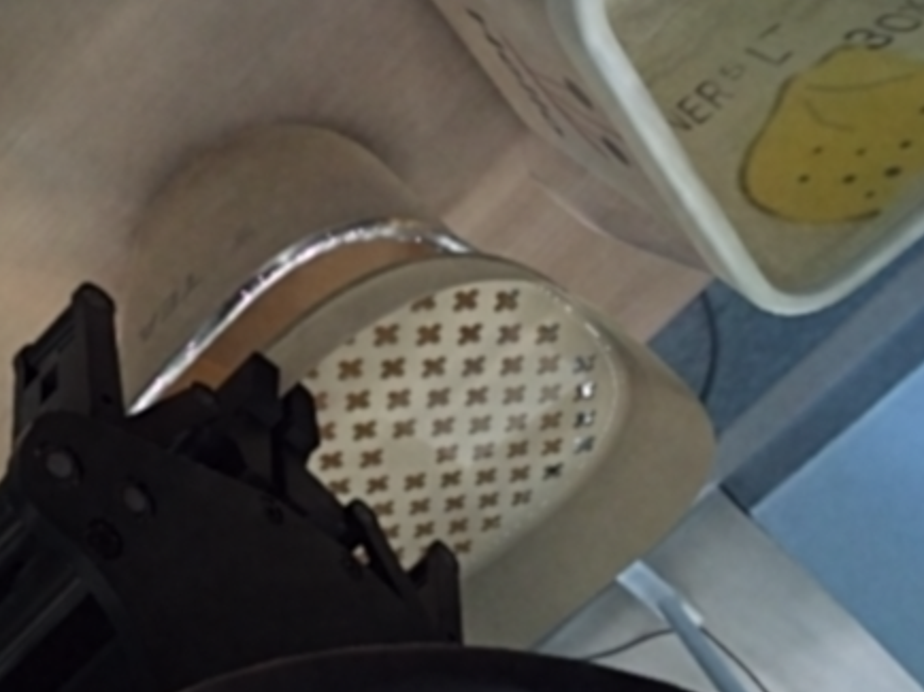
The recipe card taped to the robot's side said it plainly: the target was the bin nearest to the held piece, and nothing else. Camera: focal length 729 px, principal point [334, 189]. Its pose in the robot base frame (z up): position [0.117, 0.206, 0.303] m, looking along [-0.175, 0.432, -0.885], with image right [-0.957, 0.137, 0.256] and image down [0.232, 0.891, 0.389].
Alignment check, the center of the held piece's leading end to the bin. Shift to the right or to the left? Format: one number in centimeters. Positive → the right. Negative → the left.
-1.31
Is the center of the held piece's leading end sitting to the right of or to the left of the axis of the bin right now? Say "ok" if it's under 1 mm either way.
Right
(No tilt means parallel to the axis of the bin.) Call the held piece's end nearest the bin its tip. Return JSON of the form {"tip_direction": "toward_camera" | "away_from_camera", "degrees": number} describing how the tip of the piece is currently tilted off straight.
{"tip_direction": "toward_camera", "degrees": 5}
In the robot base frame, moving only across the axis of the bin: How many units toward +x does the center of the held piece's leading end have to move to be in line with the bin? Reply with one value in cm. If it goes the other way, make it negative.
0.95
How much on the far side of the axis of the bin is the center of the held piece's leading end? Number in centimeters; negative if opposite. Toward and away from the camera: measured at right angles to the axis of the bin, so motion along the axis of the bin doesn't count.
-1.70
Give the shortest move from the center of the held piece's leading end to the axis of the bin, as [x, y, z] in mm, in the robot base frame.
[9.5, 19.2, 0.0]
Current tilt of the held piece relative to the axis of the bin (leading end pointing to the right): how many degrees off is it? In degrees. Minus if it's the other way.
2
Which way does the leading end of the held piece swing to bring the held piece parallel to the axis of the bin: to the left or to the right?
Left
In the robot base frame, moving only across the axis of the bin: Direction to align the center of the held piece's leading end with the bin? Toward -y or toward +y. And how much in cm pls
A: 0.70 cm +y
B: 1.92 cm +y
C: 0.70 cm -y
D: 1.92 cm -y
B
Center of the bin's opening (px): [362, 462]
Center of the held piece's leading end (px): [407, 451]
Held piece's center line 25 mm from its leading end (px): [440, 531]
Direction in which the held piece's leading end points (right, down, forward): [-0.24, -0.47, 0.85]
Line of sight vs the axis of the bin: 47°
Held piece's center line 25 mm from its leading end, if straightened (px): [442, 524]
